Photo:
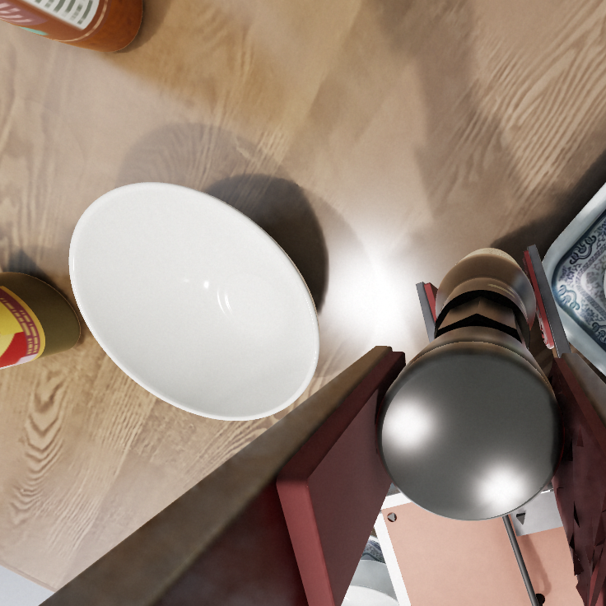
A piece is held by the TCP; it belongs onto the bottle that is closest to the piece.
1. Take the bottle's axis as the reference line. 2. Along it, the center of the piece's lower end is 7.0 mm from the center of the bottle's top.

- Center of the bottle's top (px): (478, 366)
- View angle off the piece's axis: 17°
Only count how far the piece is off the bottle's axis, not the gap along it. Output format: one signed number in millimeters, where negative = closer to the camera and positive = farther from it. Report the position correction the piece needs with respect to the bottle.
-4.3
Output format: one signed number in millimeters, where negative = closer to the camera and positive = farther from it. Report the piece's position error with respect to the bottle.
4.3
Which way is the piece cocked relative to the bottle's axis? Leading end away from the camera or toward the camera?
Away
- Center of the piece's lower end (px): (476, 394)
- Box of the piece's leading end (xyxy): [408, 326, 543, 455]
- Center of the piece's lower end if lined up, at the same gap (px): (476, 377)
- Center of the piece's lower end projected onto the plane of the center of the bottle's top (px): (477, 382)
